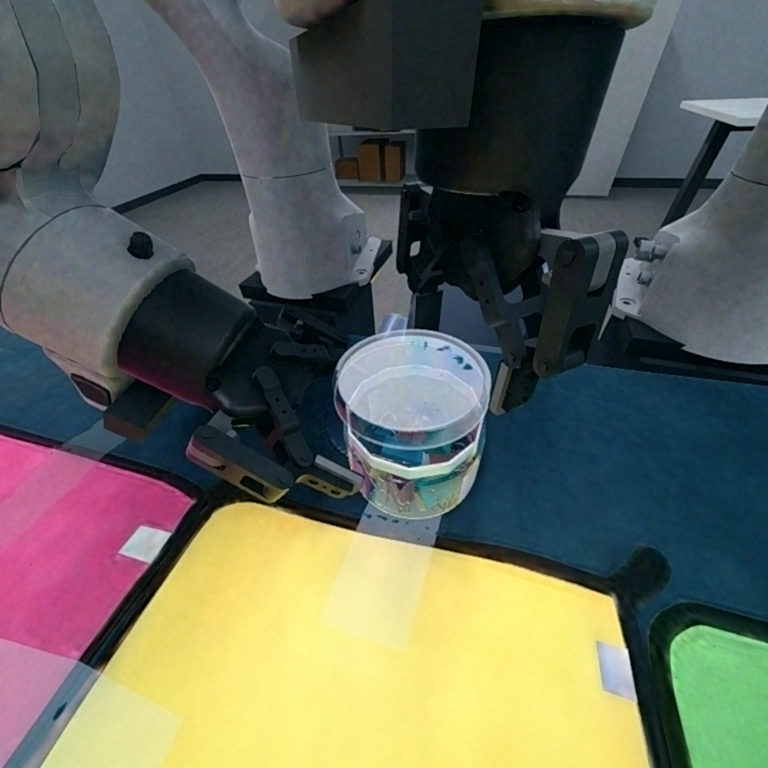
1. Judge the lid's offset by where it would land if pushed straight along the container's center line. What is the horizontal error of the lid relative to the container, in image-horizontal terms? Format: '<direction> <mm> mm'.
left 3.0 mm
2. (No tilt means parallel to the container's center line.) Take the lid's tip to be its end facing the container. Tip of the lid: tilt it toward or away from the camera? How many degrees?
Away, 2°
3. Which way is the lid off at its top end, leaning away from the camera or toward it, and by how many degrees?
Away from the camera, 2°
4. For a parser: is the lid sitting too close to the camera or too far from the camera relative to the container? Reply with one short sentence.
It is too far from the camera.
